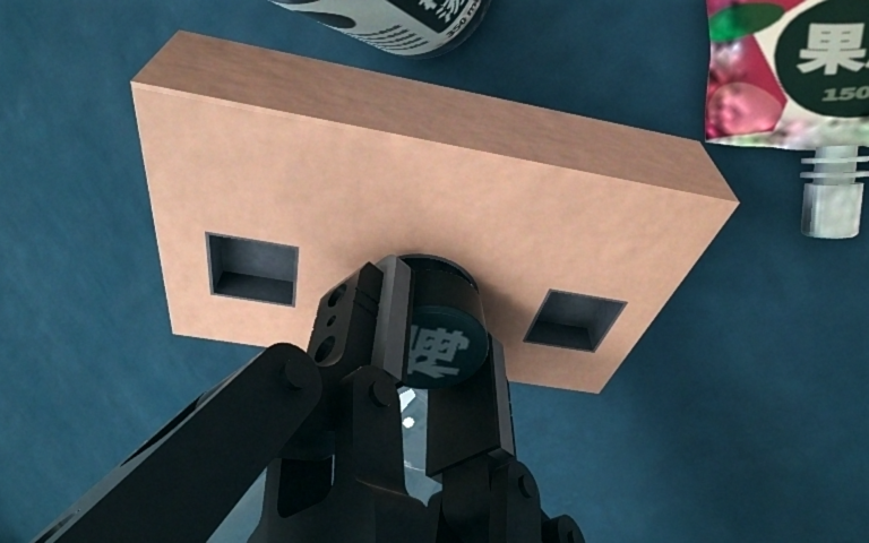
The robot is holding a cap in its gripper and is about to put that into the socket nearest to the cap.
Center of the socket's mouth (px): (419, 298)
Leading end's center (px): (427, 312)
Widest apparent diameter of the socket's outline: 110 px
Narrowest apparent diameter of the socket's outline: 76 px
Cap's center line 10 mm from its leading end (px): (428, 338)
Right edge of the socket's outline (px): (474, 300)
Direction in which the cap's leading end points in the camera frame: [-0.05, -0.61, 0.79]
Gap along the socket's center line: 5 mm
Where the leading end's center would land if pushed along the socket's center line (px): (427, 298)
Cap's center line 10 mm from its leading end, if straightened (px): (426, 341)
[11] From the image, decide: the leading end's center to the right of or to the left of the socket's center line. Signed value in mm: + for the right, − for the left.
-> +2
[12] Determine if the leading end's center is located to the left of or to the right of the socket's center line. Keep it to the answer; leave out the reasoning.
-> Right
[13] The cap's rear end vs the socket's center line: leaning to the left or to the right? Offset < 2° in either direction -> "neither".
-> Right
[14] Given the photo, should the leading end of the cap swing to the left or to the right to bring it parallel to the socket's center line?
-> Right
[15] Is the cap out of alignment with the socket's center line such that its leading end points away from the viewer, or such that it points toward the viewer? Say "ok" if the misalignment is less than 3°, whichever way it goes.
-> Away
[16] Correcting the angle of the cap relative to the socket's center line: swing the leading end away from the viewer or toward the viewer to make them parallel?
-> Toward
